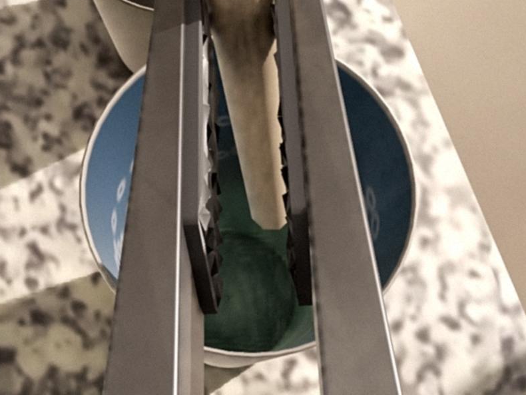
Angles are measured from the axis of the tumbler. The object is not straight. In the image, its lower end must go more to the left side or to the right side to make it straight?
left
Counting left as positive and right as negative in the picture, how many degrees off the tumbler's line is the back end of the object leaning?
7°
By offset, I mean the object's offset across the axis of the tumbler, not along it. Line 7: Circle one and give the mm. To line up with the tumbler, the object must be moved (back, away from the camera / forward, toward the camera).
Back, away from the camera, 6.4 mm
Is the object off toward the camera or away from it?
toward
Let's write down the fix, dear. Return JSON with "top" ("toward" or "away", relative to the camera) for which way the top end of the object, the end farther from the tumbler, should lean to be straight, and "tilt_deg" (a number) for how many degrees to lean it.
{"top": "away", "tilt_deg": 2}
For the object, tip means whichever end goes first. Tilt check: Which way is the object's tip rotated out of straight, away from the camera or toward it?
The tip is rotated 2° away from the camera.
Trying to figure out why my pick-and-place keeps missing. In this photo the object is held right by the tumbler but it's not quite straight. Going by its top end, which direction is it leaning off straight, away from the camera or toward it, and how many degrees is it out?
Toward the camera, 2°
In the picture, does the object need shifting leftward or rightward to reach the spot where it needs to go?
It needs shifting leftward.
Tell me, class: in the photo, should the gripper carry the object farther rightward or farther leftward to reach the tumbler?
It should carry it farther leftward.
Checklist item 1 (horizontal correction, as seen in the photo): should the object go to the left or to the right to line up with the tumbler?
Left
